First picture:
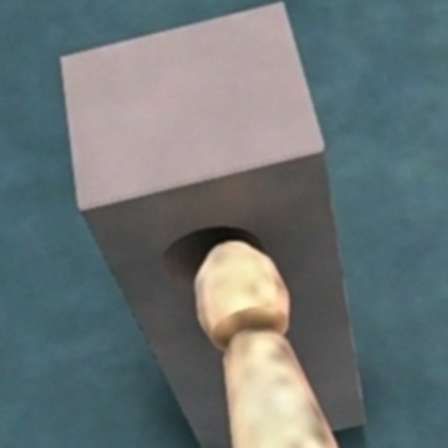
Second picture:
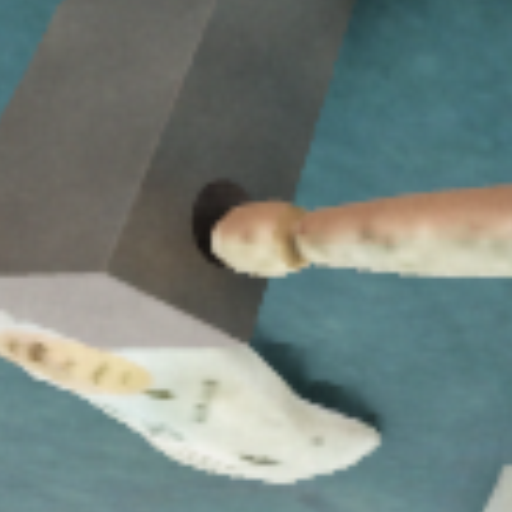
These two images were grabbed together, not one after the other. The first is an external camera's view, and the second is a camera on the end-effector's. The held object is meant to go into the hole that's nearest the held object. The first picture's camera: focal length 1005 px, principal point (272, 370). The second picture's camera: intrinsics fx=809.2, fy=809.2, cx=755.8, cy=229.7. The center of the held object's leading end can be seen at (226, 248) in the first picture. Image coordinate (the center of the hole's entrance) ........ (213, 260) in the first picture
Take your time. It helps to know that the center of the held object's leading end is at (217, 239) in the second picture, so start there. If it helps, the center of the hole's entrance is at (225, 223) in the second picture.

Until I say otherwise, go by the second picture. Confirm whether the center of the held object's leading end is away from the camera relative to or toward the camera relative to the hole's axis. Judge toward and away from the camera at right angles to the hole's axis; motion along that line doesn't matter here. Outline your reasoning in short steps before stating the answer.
The second picture: leading end at (217, 239), hole at (225, 223)
The first picture: leading end at (226, 248), hole at (213, 260)
Let g be the gap along the axis, d the offset away from the second picture's camera, and s the offset downward in the second picture
s ≈ 3.0 mm
In the second picture it looks -1.3 mm out along the axis: 0.79 g + 0.61 d - 0.01 s = -1.3
In the first picture it looks 2.4 mm across the axis (right is positive): -0.84 d - 0.54 s = 2.4
Solving: g = 2.1 mm, d = -4.8 mm
So: toward

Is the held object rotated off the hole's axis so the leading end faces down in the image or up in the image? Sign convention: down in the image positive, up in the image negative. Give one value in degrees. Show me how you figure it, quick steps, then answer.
Leading end at (217, 239)
30 mm back along its center line: (368, 235)
If it were straight, that would be at (374, 235)
The difference has a component of 0.8 px up in the image
At about 5.53 px/mm, that's 0.8 / 5.53 = 0.1 mm
Its rear end leans asin(0.1 / 30) = 0° that way
So: 0

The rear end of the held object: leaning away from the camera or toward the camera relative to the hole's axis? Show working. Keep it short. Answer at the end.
Leading end at (217, 239)
30 mm back along its center line: (368, 235)
If it were straight, that would be at (374, 235)
The difference has a component of 5.7 px toward the camera
At about 3.03 px/mm, that's 5.7 / 3.03 = 1.9 mm
Its rear end leans asin(1.9 / 30) = 4° that way, so its leading end points away from the camera
So: toward

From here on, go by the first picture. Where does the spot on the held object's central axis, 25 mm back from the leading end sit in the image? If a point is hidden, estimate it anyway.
(264, 381)

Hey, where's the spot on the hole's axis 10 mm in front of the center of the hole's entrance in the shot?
(223, 311)

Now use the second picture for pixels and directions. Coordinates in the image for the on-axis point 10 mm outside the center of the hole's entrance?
(275, 222)

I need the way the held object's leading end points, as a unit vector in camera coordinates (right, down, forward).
[-0.99, 0.03, 0.14]

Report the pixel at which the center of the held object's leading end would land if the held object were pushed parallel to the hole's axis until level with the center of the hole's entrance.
(207, 240)

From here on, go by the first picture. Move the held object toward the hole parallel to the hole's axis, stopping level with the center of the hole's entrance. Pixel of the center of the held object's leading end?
(224, 237)

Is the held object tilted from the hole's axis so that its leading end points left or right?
left
